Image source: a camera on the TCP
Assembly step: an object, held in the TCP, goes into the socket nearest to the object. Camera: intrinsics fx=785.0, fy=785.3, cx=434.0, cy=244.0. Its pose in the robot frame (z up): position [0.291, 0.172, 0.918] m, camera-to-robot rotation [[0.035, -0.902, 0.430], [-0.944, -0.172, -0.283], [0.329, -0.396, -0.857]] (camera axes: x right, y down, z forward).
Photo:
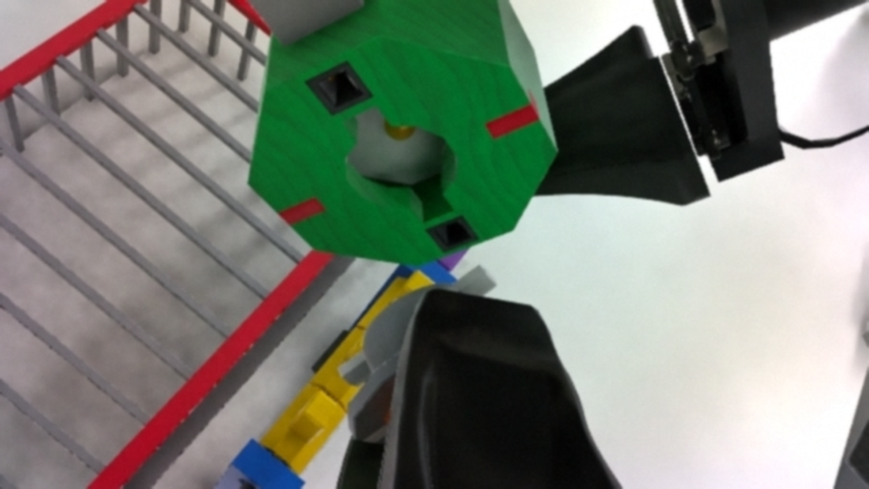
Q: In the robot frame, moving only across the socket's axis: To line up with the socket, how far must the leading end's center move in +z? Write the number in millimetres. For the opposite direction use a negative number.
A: 1.7
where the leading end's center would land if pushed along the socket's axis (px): (405,175)
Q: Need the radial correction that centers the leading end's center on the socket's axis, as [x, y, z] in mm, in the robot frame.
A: [0.5, 1.4, 1.7]
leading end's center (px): (411,316)
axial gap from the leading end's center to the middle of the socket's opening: 39.8 mm
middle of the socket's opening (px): (401,168)
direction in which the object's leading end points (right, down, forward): [-0.47, -0.75, 0.47]
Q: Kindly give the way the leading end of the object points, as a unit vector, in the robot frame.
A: [0.86, 0.44, -0.26]
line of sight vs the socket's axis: 43.7°
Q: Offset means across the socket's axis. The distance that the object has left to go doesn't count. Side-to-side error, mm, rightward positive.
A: 0.8 mm
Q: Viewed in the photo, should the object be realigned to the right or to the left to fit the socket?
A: Left
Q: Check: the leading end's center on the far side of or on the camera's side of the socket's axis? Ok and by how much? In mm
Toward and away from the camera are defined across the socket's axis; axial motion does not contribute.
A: 2.2 mm to the far side
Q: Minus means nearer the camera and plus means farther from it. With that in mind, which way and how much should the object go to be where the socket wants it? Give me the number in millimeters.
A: -2.2 mm
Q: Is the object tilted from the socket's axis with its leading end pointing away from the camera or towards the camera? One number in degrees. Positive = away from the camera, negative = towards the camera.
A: -8.7
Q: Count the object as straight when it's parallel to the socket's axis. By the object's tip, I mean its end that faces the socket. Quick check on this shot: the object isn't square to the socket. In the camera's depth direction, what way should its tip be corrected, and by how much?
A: Away from the camera, 8.7°
